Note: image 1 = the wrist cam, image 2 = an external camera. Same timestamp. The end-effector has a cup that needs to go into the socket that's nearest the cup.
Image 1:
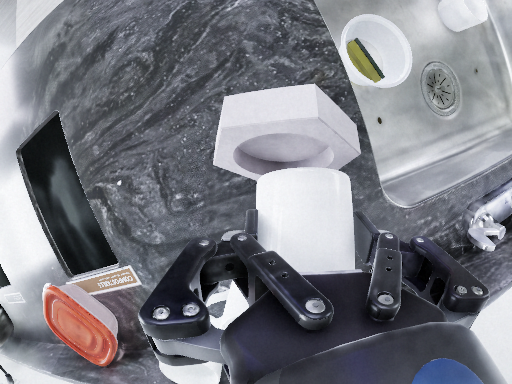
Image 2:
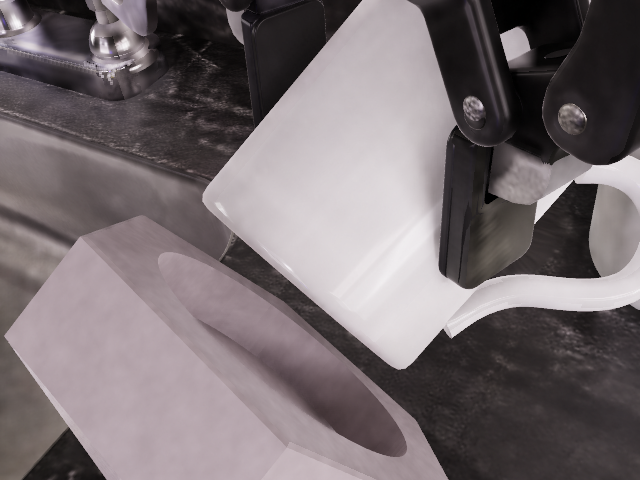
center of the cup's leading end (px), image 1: x=303, y=179
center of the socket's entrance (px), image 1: x=283, y=159
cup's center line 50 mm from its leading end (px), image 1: x=304, y=250
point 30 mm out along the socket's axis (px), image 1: x=283, y=201
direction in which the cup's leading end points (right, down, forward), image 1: [0.01, -0.98, 0.19]
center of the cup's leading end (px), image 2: x=299, y=286
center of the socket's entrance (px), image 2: x=285, y=347
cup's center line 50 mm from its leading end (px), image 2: x=426, y=137
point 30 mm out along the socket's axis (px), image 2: x=368, y=242
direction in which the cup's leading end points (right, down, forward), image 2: [-0.65, 0.76, -0.06]
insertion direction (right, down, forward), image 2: [-0.62, 0.79, 0.05]
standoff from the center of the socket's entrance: 11 mm
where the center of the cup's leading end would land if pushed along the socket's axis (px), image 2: x=272, y=319
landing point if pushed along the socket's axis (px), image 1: x=302, y=166

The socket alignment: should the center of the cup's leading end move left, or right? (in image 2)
right

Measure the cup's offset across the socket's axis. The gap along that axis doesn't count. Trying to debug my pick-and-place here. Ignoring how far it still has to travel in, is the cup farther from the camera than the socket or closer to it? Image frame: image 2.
Farther

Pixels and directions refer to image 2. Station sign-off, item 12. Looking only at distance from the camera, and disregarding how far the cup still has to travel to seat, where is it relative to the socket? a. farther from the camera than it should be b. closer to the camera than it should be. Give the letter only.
a

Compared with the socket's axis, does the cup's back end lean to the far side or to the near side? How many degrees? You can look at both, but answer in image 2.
far side, 6.1 degrees

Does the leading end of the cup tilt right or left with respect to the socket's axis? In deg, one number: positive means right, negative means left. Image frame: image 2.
-2.2

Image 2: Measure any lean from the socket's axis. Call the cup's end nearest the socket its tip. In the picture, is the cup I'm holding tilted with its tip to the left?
Yes
